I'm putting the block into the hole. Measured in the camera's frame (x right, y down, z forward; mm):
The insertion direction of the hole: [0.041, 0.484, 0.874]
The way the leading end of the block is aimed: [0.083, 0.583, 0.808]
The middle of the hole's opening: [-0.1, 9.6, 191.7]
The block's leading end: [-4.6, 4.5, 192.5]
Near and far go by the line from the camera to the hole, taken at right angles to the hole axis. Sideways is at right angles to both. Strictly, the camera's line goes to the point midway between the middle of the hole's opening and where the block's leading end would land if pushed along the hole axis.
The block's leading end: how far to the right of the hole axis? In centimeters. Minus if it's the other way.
-0.4
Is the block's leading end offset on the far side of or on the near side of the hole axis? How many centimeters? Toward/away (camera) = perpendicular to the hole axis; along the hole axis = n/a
far side, 0.5 cm
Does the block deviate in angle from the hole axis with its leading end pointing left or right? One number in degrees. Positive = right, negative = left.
2
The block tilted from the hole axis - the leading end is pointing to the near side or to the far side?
near side
